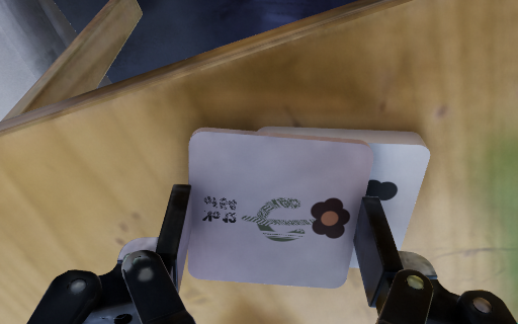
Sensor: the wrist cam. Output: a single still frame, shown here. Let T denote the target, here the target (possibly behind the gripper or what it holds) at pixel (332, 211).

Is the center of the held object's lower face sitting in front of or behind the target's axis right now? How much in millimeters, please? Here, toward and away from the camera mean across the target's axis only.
In front, 10 mm

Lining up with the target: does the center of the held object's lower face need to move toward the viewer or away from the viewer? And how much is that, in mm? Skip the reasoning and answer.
Away, 10 mm

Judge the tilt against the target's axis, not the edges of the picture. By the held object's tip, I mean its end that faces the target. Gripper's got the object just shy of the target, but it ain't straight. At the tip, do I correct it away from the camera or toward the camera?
Toward

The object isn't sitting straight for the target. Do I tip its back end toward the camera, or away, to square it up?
Away

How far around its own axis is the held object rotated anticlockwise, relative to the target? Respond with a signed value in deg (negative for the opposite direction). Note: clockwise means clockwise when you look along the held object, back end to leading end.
-1.5

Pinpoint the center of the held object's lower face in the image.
(273, 212)

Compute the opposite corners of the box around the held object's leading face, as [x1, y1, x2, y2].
[188, 125, 374, 283]

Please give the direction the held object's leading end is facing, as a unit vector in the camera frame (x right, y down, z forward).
[0.01, -0.44, 0.90]

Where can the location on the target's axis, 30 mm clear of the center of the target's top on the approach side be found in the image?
(343, 263)

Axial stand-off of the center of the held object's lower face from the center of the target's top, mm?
8 mm

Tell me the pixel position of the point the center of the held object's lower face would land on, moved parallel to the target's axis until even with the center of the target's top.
(273, 200)
